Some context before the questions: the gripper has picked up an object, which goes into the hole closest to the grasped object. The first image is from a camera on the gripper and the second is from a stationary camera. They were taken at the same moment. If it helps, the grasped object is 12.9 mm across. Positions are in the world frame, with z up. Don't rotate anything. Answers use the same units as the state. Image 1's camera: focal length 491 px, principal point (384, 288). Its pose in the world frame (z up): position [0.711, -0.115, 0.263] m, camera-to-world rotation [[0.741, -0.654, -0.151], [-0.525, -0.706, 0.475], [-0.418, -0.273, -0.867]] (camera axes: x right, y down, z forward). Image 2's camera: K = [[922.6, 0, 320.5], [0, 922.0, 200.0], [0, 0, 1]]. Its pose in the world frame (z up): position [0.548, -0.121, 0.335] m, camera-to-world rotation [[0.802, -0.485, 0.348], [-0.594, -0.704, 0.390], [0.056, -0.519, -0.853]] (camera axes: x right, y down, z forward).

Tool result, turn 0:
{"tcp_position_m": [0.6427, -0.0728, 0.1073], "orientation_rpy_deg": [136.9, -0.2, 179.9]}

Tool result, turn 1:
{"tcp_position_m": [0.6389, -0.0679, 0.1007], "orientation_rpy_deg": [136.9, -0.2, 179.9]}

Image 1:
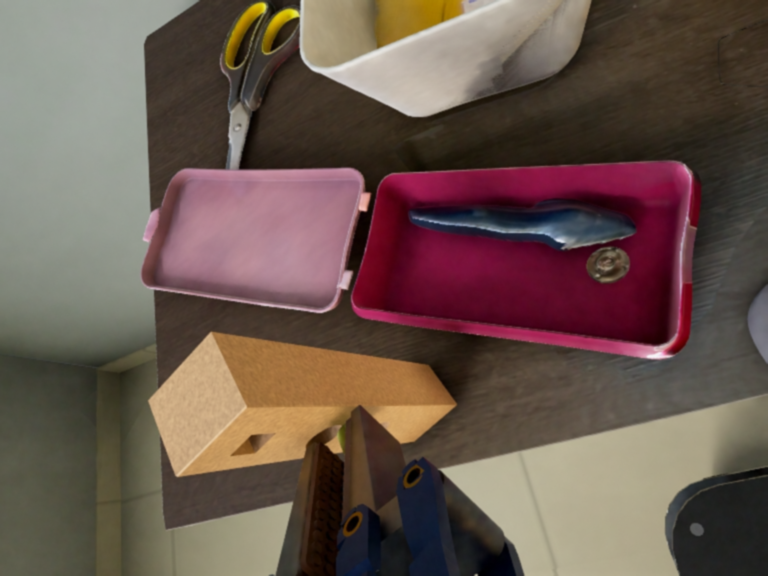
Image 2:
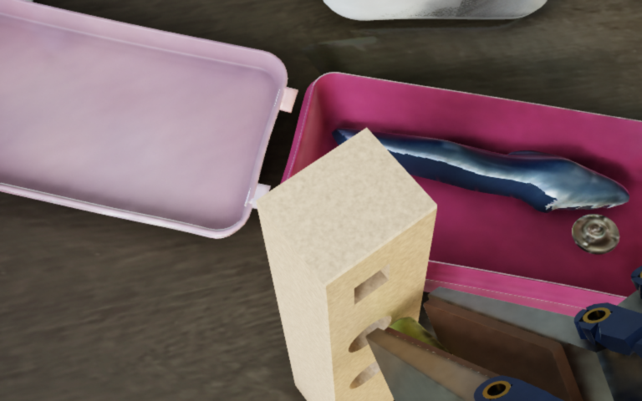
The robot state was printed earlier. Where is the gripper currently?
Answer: [0.6389, -0.0679, 0.1007]
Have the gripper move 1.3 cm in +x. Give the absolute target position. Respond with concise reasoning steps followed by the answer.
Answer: Now at [0.6389, -0.0679, 0.1007]
Move by [0.0130, 0.0000, 0.0000]
x: 0.6389 + 0.0130 = 0.6519
y: -0.0679 + 0.0000 = -0.0679
z: 0.1007 + 0.0000 = 0.1007
So: [0.6519, -0.0679, 0.1007]
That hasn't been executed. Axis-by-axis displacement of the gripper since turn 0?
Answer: [-0.0038, 0.0049, -0.0066]
